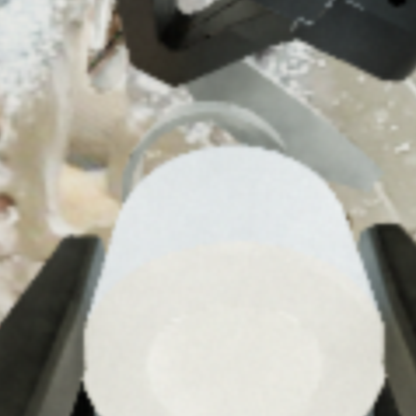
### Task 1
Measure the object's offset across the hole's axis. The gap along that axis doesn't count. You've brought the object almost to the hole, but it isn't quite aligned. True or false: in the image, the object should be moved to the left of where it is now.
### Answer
True
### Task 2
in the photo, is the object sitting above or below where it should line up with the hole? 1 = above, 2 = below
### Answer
1
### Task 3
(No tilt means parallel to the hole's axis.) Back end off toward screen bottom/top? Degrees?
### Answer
Toward screen bottom, 11°
